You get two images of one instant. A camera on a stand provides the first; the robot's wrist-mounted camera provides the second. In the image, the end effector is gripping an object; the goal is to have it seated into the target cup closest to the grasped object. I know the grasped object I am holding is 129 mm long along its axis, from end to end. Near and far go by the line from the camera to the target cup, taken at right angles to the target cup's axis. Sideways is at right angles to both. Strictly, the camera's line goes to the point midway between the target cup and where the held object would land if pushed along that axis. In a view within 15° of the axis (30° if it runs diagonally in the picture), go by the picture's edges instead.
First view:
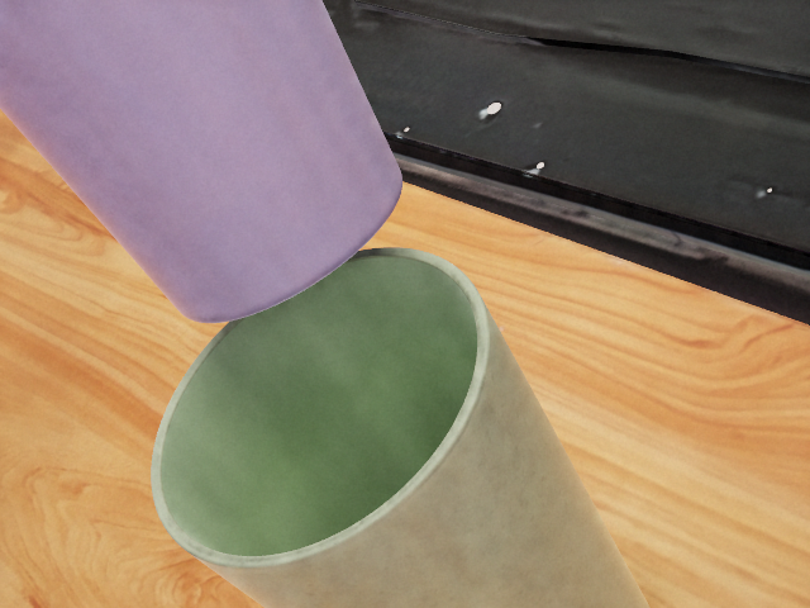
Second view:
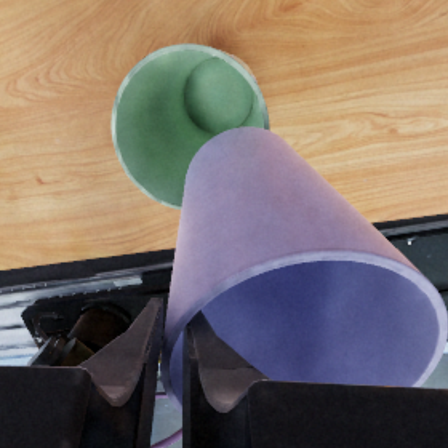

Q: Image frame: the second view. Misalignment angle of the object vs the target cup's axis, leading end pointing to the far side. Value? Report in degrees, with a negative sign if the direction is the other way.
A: 0
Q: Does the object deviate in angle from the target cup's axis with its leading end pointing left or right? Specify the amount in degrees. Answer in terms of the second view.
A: 15° left
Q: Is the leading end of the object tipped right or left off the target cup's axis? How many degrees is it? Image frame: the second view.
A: 15° left
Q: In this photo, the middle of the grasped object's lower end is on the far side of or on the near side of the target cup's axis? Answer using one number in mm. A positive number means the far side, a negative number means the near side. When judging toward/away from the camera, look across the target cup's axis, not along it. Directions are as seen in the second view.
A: 5
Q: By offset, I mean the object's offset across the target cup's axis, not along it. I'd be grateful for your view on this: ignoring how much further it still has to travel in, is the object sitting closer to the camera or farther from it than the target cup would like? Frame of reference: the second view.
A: farther
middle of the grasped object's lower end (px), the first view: x=293, y=245
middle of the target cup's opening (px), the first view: x=313, y=397
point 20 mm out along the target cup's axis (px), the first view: x=265, y=343
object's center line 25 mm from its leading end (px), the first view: x=236, y=158
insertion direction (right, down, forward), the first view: [0.48, 0.62, 0.62]
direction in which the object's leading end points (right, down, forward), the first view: [0.49, 0.77, 0.41]
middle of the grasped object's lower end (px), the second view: x=241, y=182
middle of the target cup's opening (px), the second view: x=187, y=136
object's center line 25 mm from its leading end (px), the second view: x=248, y=205
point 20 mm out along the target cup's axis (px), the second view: x=180, y=145
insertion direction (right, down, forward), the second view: [0.20, -0.55, 0.81]
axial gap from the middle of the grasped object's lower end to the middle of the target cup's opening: 13 mm
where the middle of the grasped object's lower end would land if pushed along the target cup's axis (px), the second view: x=243, y=175
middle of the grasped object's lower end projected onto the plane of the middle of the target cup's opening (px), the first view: x=320, y=278
